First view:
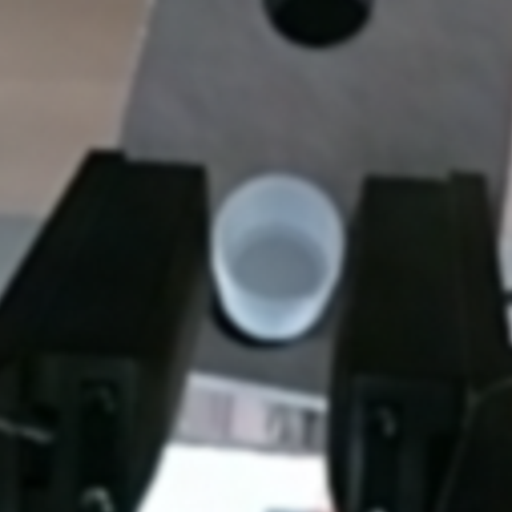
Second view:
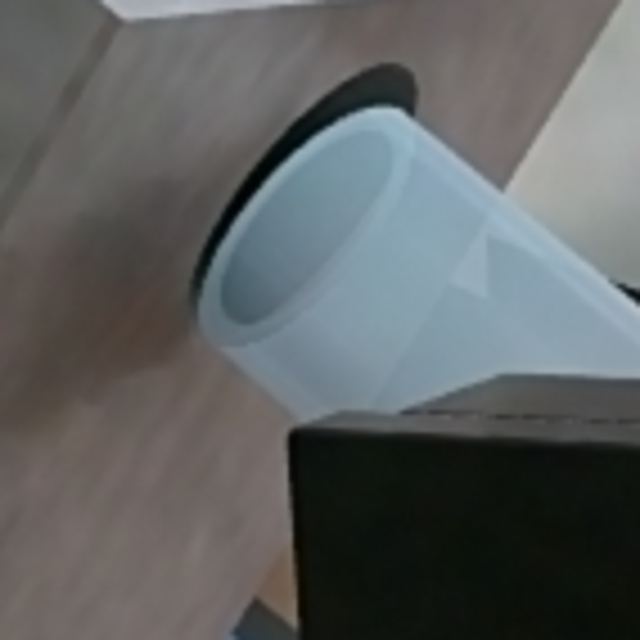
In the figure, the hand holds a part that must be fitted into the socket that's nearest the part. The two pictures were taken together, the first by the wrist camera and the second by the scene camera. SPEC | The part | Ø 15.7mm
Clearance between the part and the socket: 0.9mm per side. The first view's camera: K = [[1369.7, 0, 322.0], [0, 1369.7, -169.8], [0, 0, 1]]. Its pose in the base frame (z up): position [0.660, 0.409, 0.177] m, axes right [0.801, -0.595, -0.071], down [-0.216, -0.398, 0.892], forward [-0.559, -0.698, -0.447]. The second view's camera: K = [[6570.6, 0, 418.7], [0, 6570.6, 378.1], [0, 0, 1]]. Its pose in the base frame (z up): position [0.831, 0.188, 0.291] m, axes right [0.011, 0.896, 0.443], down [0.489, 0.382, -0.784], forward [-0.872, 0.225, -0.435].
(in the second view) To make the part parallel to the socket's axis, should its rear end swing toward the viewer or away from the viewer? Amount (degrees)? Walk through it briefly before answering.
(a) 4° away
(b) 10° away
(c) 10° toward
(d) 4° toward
If it were straight, the part would be seen about 70° from end-on
It's seen about 66° from end-on
Its rear end leans 70 - 66 = 4° toward the viewer, so its leading end points away from the viewer
So: a

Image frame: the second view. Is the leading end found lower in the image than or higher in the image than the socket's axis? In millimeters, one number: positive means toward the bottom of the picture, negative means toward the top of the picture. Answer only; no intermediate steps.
0.9
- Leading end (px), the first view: (275, 280)
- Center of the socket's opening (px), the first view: (262, 281)
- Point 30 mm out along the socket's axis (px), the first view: (246, 242)
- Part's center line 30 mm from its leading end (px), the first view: (278, 242)
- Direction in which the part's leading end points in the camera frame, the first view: [-0.04, 0.44, 0.89]
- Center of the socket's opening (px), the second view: (303, 202)
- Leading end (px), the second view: (307, 227)
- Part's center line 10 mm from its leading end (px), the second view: (445, 345)
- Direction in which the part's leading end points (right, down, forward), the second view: [-0.70, -0.60, 0.38]
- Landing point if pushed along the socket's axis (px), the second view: (283, 209)
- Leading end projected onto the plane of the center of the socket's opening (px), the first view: (275, 281)

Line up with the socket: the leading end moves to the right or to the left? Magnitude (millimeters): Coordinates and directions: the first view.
Left, 1.8 mm

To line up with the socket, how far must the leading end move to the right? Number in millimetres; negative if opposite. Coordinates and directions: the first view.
-1.8

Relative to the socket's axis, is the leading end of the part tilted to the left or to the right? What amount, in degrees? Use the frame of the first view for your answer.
Left, 4°

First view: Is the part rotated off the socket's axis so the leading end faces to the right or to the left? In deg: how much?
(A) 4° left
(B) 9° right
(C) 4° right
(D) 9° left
A
